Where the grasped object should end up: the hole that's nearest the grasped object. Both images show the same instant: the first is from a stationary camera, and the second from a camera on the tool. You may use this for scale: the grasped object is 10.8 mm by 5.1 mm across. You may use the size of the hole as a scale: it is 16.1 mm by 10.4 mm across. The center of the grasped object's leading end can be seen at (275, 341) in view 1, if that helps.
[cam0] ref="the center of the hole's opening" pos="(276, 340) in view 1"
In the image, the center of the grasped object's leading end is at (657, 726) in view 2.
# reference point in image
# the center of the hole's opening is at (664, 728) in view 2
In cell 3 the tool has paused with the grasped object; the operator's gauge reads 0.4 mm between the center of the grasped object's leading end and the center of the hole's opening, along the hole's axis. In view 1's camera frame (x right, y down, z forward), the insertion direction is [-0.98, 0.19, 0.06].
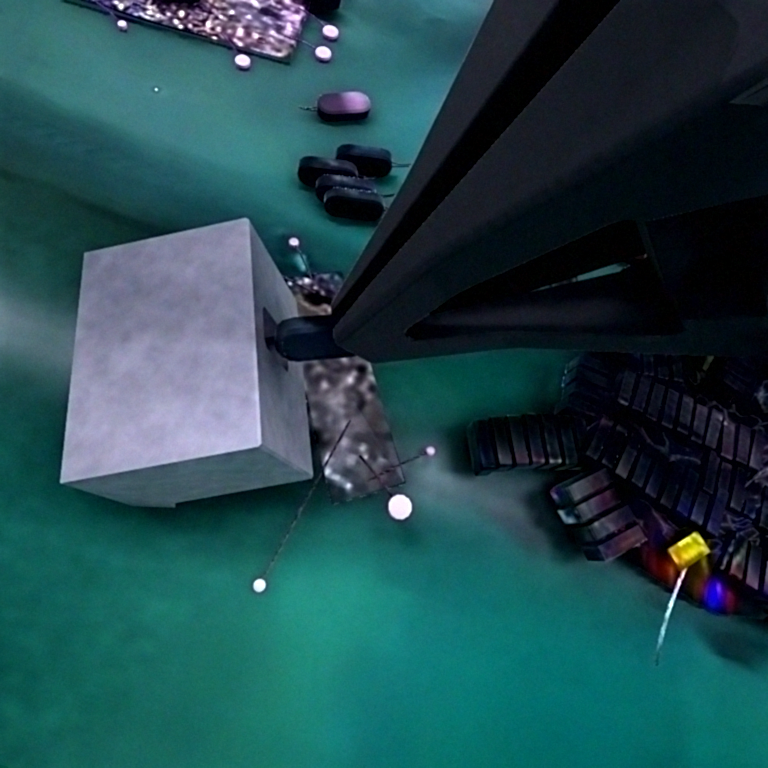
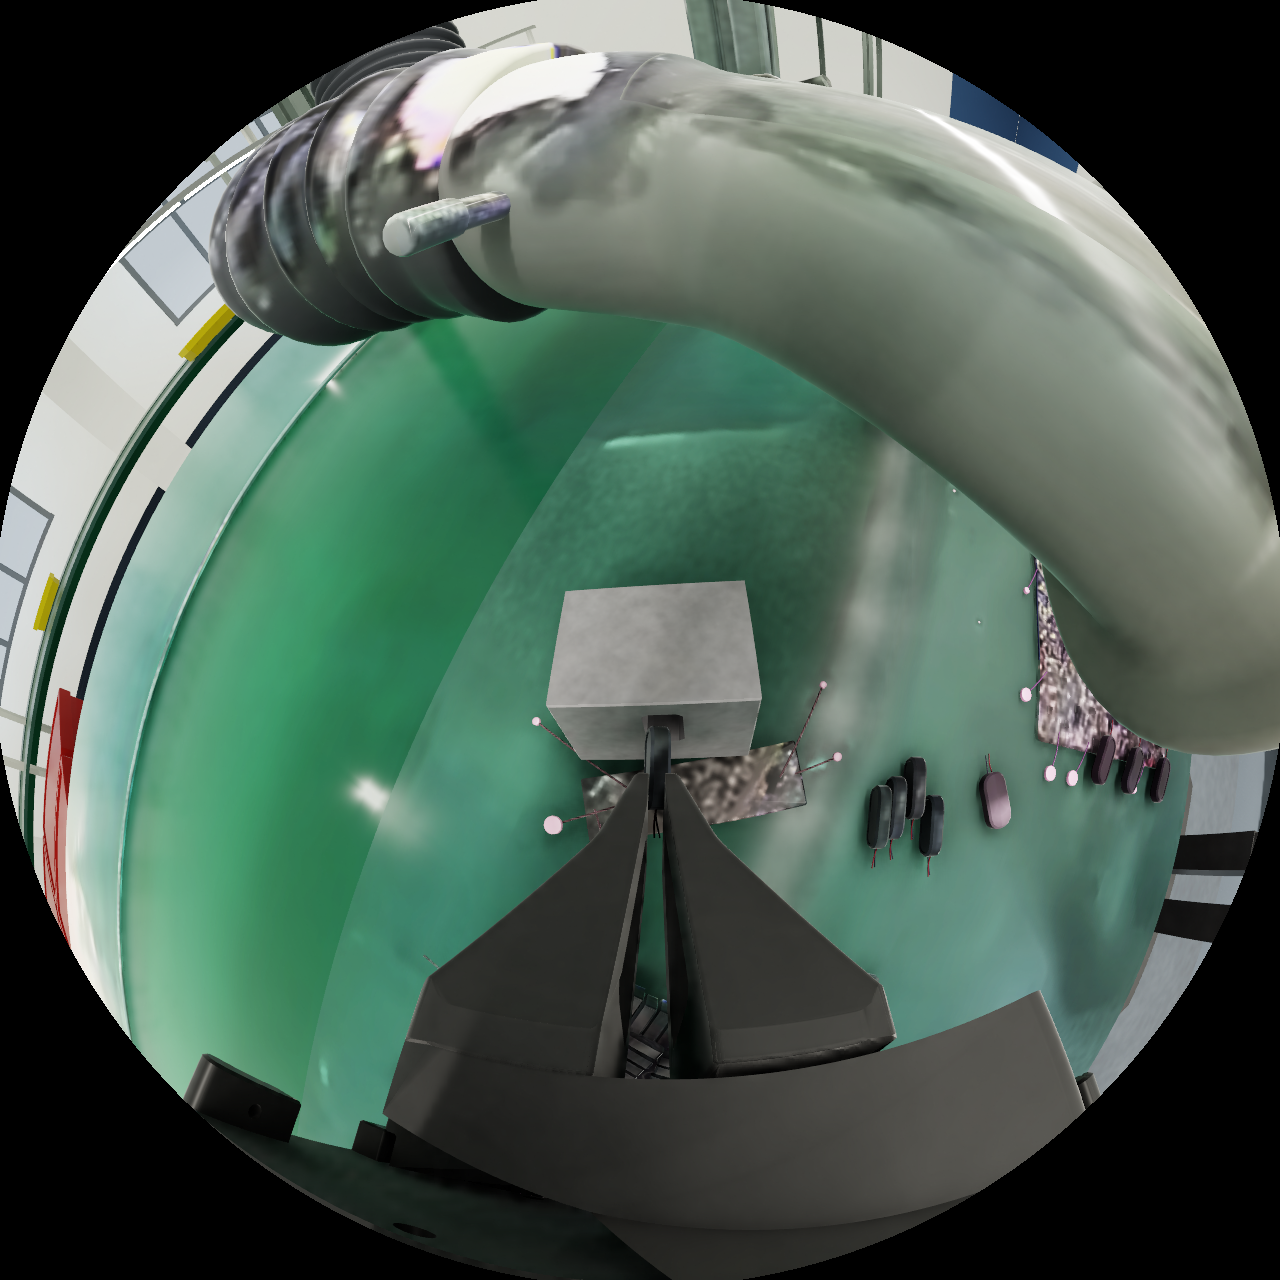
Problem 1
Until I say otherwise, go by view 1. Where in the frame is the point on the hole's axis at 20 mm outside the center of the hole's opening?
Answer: (361, 323)

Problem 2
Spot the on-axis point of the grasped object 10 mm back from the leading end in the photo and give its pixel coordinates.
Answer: (320, 338)

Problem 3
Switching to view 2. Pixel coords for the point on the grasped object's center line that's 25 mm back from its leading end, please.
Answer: (655, 823)

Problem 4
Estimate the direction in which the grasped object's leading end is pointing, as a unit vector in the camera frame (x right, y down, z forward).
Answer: [0.03, -0.91, 0.42]

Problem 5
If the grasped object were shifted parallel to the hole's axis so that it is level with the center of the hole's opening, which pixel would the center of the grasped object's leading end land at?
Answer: (657, 725)

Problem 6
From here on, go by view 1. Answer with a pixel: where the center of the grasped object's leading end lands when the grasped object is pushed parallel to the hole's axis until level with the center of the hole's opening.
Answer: (273, 342)

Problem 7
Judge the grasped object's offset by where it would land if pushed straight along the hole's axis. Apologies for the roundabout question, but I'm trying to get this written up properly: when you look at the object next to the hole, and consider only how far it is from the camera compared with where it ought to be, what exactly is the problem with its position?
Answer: It's too close to the camera

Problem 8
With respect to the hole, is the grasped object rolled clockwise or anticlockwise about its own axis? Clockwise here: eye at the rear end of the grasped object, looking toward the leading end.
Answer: clockwise

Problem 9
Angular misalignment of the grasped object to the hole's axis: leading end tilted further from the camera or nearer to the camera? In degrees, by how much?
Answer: nearer, 9°

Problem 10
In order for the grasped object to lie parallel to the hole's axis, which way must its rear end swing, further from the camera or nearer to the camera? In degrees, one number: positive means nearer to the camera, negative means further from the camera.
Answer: 9

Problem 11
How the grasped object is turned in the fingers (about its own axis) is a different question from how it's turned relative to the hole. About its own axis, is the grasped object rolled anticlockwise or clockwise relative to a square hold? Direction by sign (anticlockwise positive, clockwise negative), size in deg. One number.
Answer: -10

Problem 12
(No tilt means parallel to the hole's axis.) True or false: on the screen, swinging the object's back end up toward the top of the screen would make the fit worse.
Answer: False

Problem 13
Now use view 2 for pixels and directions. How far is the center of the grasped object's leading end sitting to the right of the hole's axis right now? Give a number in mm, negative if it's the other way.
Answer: -1.7

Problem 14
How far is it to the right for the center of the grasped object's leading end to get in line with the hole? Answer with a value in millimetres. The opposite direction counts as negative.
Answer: 1.7
